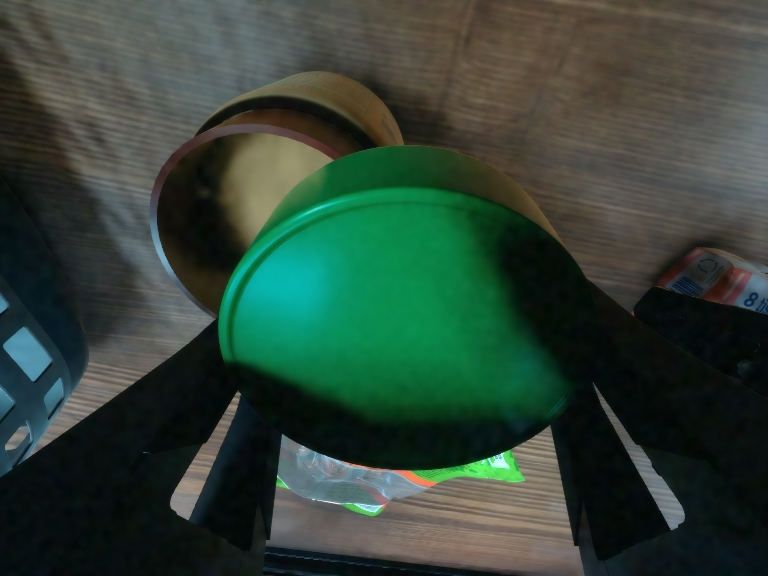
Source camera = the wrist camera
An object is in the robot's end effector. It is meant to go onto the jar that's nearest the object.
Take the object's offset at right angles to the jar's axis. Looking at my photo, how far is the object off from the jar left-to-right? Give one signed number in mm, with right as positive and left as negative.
+32 mm
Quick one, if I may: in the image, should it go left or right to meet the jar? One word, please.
left
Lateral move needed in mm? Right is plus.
-32 mm
